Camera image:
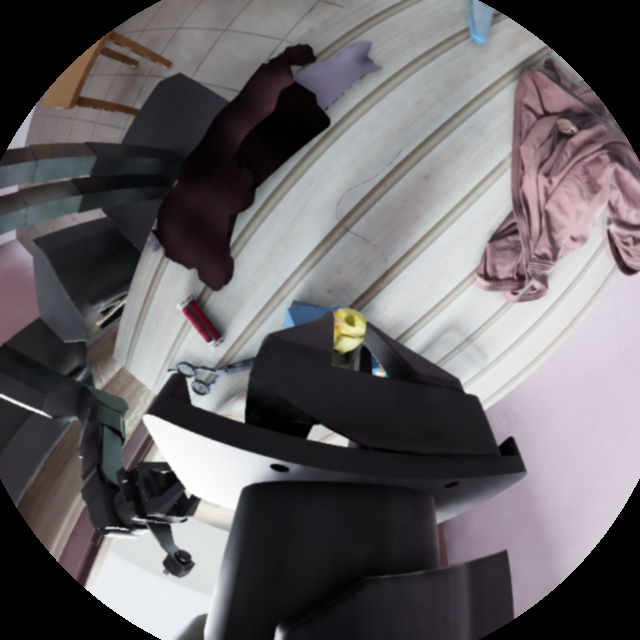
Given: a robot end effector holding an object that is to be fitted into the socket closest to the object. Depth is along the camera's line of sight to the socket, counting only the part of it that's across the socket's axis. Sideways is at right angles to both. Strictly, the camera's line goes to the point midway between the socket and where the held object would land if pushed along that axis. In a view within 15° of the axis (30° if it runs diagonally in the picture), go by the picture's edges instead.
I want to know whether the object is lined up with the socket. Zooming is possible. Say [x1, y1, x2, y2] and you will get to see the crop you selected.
[280, 300, 380, 400]
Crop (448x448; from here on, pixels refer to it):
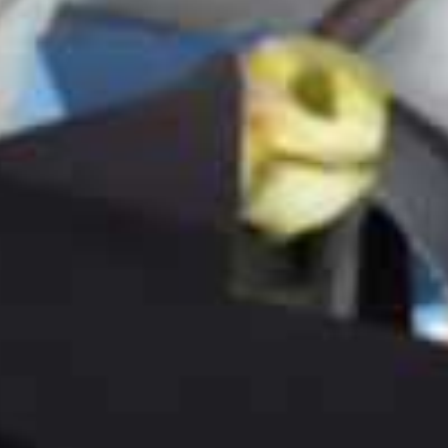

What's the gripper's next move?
Tilt the object's back end 3° to the far side, pivoting on its leading end. Then slide it straight in.

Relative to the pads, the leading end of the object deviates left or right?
Left

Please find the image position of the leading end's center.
(258, 204)

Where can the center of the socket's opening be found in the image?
(248, 212)

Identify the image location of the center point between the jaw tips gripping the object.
(293, 116)

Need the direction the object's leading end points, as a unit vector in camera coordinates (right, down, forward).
[-0.29, 0.66, 0.70]

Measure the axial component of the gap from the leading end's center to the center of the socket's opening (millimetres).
2.7

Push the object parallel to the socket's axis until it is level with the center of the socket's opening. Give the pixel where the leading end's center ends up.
(251, 216)
